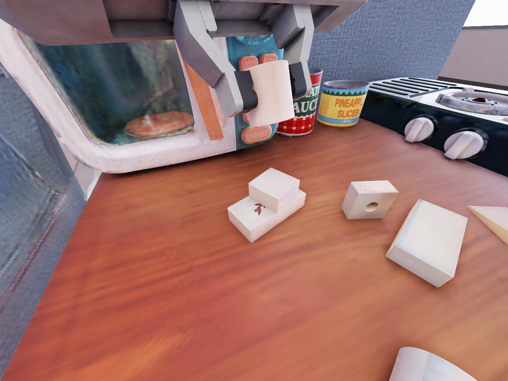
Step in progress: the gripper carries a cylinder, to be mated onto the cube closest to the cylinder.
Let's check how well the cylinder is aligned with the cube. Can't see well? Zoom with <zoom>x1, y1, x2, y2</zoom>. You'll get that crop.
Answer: <zoom>160, 30, 390, 260</zoom>
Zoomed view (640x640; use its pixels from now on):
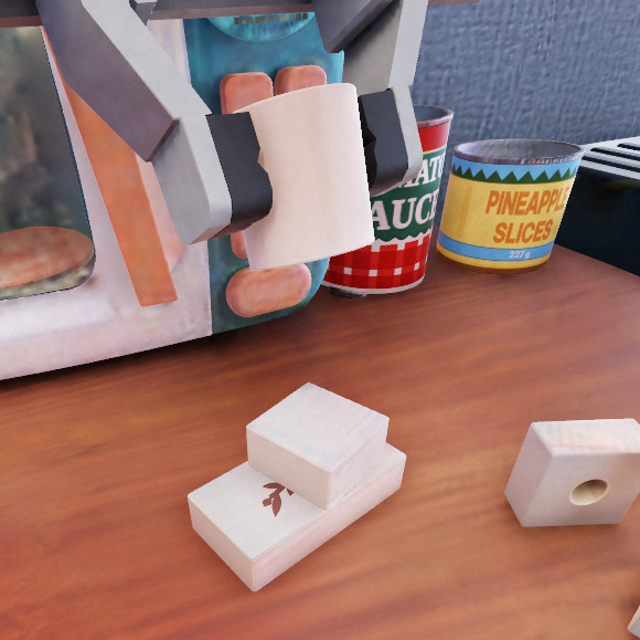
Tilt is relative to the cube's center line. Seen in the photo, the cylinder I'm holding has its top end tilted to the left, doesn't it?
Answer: Yes
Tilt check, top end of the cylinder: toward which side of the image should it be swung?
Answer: Right
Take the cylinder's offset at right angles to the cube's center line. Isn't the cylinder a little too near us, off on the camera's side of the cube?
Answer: No
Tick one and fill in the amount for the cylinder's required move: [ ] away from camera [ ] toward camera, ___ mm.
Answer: Toward camera, 3.3 mm
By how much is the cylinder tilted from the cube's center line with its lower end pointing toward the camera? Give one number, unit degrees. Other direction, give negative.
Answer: 15
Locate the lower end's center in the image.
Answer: (311, 255)
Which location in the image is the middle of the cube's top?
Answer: (317, 421)
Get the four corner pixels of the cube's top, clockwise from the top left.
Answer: (243, 425), (307, 380), (391, 416), (330, 472)
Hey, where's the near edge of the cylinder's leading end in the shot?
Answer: (306, 263)
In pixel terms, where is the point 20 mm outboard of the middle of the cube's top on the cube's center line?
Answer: (320, 360)
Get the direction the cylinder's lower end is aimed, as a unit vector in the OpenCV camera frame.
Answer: [0.22, 0.89, 0.40]
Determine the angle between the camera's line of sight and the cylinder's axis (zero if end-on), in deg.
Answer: 85°
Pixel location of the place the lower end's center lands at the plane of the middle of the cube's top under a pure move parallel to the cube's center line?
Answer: (306, 414)
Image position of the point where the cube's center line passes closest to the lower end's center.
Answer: (326, 260)
